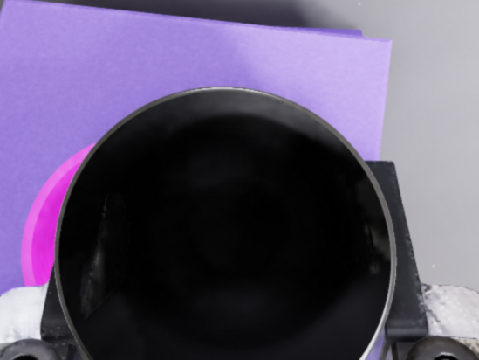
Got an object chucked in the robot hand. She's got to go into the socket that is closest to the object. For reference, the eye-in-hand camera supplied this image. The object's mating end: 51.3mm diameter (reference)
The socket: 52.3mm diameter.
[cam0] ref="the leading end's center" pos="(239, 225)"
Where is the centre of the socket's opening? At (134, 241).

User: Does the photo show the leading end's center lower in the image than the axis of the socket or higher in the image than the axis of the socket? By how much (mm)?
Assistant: 1.8 mm higher

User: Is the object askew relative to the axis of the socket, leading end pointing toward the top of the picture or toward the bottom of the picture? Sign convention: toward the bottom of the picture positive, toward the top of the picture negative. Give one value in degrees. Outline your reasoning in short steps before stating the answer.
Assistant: Leading end at (239, 225)
50 mm back along its center line: (221, 254)
If it were straight, that would be at (220, 152)
The difference has a component of 98.1 px toward the bottom of the picture
At about 6.11 px/mm, that's 98.1 / 6.11 = 16.1 mm
Its tail end leans asin(16.1 / 50) = 19° that way, so its leading end points toward the top of the picture
Answer: -19

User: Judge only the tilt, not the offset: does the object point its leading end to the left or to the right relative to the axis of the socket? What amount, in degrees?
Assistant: 0°

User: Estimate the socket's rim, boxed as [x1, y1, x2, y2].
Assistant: [31, 142, 240, 352]

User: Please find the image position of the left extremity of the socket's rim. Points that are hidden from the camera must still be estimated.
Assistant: (31, 243)

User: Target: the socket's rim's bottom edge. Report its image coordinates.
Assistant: (130, 352)

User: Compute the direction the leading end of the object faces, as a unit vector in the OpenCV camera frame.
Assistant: [0.12, 0.02, 0.99]

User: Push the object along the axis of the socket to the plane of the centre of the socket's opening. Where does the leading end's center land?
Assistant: (240, 231)

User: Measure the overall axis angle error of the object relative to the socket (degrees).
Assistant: 19
